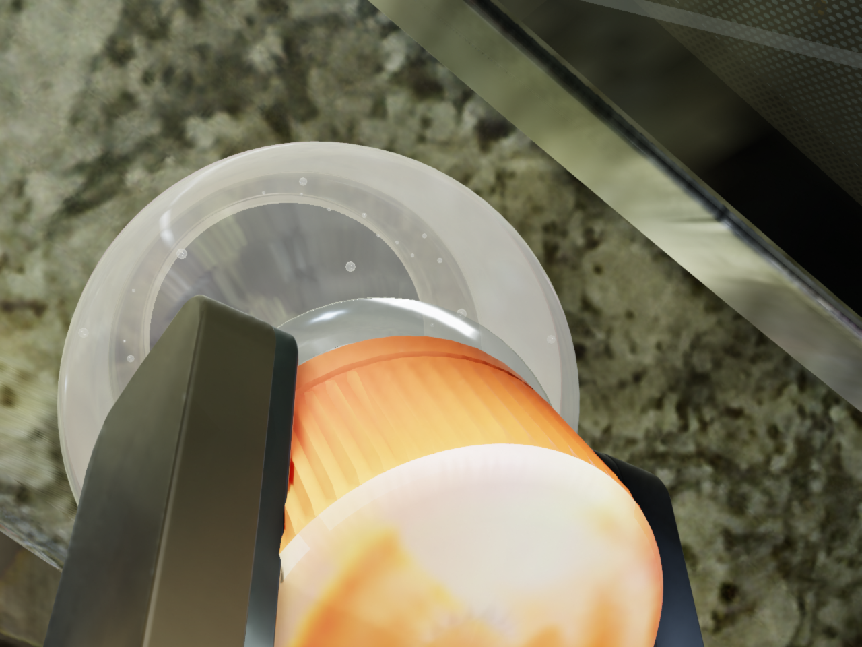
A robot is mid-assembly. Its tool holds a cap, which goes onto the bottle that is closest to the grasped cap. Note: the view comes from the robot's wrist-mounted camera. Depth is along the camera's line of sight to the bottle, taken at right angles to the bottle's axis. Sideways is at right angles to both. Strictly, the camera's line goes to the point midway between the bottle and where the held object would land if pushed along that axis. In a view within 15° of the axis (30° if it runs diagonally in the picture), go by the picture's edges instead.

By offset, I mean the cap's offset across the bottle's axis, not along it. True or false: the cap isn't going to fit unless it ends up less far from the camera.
False
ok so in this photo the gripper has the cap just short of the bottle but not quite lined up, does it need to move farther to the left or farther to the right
farther to the right
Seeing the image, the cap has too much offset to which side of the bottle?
The left
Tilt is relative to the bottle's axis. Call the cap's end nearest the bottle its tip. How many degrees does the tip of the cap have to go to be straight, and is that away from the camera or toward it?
19°, away from the camera
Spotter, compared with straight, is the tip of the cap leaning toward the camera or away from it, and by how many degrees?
Toward the camera, 19°
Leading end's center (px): [386, 517]
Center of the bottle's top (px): [383, 493]
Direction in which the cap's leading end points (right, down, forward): [-0.32, -0.35, 0.88]
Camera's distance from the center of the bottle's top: 8.5 cm
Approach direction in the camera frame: [-0.19, -0.07, 0.98]
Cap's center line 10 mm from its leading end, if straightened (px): [408, 557]
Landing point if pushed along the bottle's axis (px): [371, 491]
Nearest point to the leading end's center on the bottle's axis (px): [399, 519]
